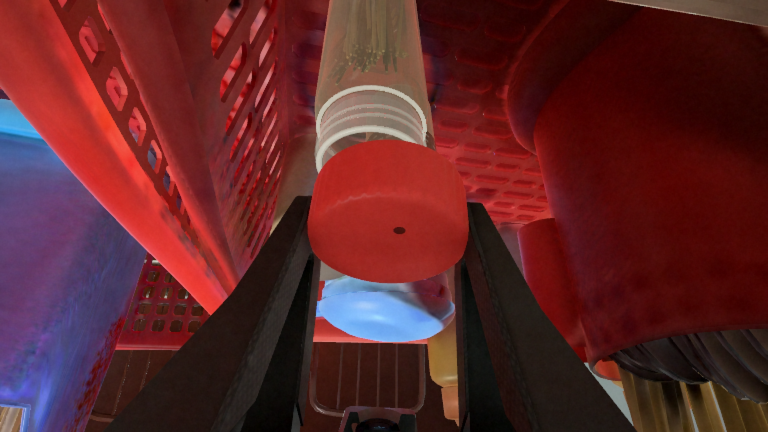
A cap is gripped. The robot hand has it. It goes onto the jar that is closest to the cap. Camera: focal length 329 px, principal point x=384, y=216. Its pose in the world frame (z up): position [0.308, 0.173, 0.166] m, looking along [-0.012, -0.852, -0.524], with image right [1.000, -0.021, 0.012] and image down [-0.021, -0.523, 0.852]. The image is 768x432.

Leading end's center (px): x=389, y=199
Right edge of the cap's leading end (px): x=463, y=201
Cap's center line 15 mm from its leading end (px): x=387, y=241
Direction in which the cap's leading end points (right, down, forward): [0.04, -0.78, 0.63]
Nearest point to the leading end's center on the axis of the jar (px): x=370, y=202
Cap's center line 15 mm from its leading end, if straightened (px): x=390, y=245
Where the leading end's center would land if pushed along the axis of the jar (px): x=388, y=165

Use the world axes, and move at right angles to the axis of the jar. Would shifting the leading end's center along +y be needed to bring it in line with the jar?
No

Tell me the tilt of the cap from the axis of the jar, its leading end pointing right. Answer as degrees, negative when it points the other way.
3.2

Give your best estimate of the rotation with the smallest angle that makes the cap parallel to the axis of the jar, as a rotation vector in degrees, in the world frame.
[8, 3, 0]

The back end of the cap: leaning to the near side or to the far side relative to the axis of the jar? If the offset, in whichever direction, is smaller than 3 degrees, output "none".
Near side

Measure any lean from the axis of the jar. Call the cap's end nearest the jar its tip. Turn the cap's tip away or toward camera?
toward

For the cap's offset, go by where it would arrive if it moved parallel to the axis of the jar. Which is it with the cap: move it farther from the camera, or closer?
Move it farther from the camera, 1.9 mm.

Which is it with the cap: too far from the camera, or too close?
Too close to the camera, 1.9 mm.

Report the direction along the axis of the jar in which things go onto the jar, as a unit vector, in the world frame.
[0.00, 0.00, -1.00]
